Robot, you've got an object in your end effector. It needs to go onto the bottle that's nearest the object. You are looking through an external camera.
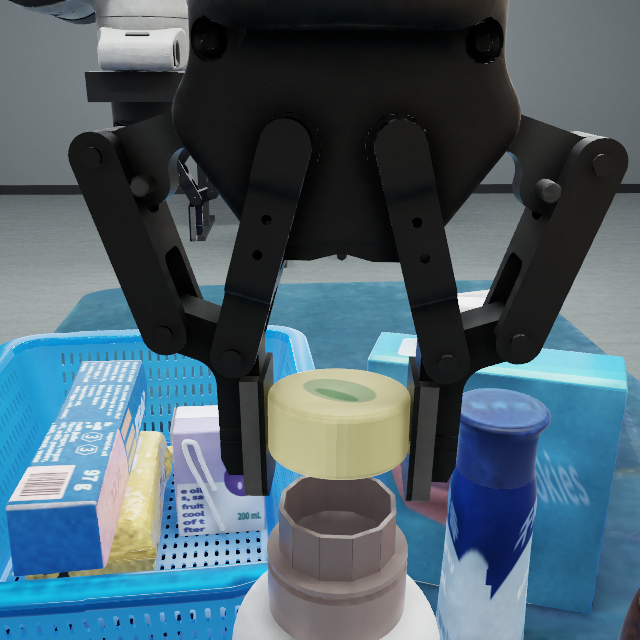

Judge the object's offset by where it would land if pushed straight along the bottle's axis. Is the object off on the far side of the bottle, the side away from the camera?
Yes
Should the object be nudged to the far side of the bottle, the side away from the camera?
No
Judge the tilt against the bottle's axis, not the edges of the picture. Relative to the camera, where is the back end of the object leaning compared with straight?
Away from the camera
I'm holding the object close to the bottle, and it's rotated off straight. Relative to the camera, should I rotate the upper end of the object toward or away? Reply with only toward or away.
toward
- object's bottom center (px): (338, 448)
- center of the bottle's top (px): (337, 501)
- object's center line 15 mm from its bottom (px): (338, 400)
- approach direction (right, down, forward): [0.00, 0.94, 0.34]
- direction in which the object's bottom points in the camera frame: [-0.01, 0.97, 0.26]
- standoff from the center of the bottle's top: 15.1 mm
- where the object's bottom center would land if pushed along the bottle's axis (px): (337, 493)
